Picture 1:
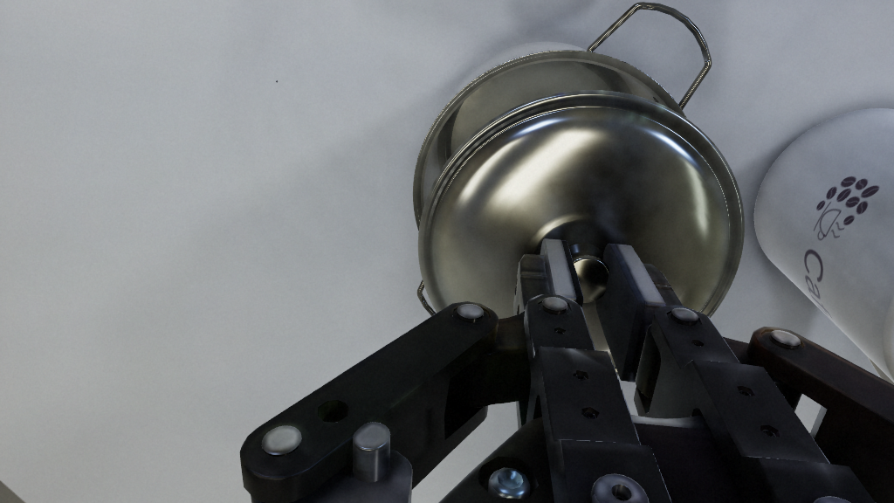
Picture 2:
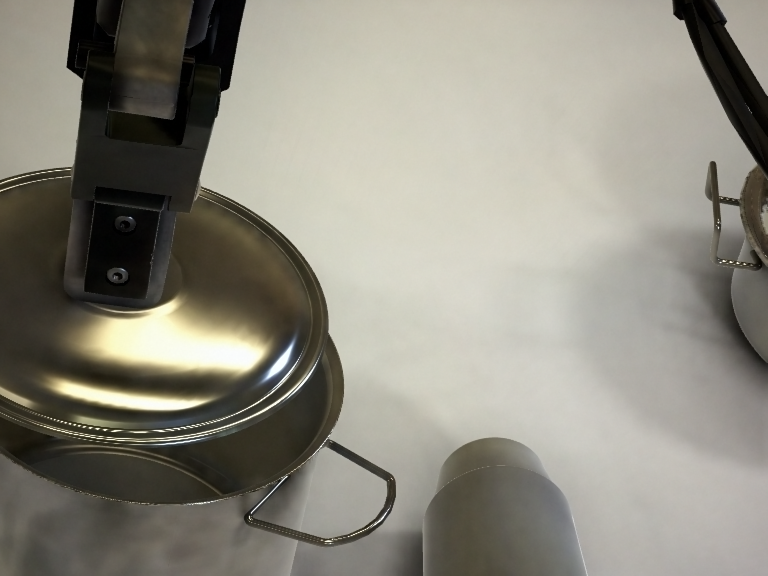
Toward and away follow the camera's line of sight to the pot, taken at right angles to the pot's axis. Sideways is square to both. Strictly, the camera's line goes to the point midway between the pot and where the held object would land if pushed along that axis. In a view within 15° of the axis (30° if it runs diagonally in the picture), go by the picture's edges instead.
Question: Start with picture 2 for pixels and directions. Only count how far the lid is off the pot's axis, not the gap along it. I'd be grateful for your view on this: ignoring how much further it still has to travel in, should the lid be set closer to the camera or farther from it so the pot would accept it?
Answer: farther
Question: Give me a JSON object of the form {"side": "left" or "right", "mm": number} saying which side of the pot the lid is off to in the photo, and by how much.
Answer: {"side": "left", "mm": 8}
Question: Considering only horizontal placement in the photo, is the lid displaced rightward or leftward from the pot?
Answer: It's displaced leftward.
